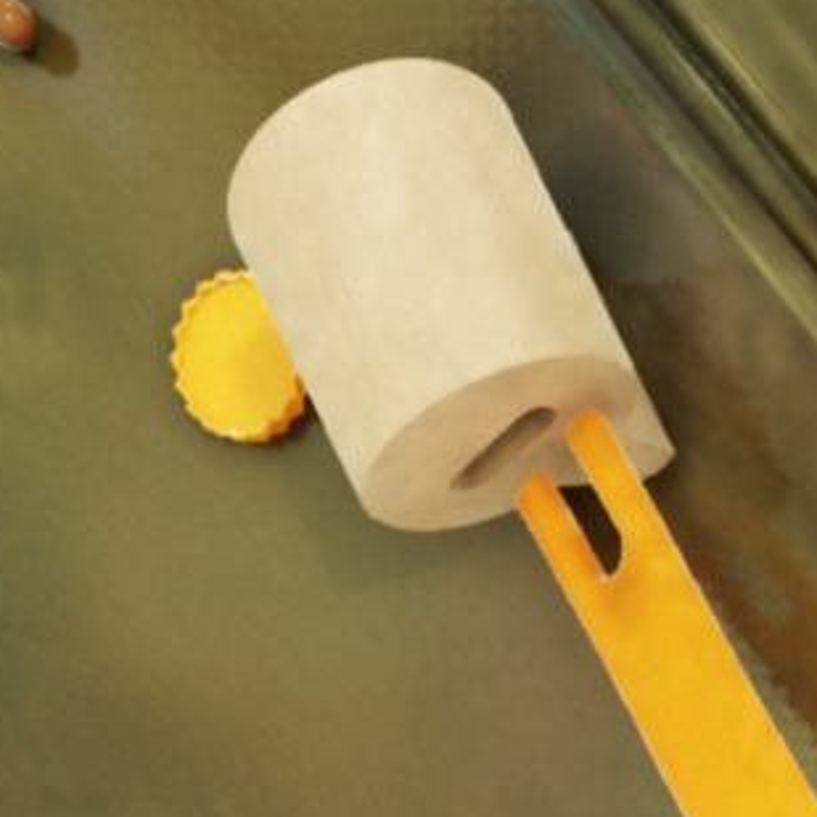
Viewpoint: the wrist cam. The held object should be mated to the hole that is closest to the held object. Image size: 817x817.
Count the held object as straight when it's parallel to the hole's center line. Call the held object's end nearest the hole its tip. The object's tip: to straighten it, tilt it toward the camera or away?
Toward, by 15°.
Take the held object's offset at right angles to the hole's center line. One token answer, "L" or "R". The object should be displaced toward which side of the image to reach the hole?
L
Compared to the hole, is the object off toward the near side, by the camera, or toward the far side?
Toward the far side, 1.8 mm.
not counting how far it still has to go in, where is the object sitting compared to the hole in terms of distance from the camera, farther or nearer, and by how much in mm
farther, 1.8 mm
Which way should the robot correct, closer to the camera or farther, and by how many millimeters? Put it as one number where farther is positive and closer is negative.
-1.8 mm
